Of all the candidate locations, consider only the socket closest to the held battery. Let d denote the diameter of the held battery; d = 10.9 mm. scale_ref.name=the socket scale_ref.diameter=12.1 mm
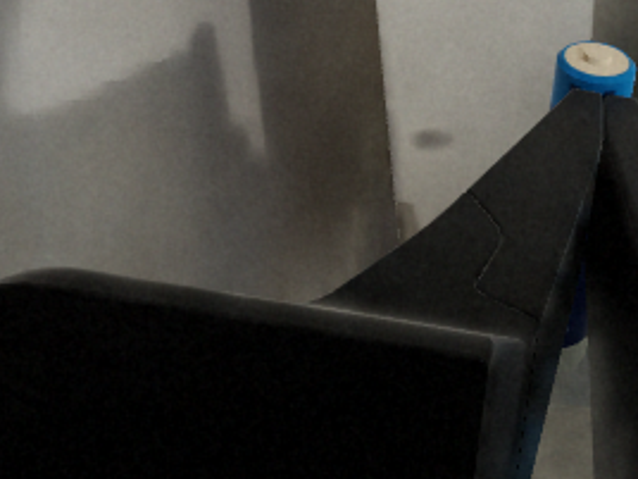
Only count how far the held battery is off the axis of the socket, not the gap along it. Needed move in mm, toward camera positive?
-1.6 mm
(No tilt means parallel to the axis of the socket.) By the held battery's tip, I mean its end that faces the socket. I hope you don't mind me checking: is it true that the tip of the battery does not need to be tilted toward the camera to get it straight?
Yes
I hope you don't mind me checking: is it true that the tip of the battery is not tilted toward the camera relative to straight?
No
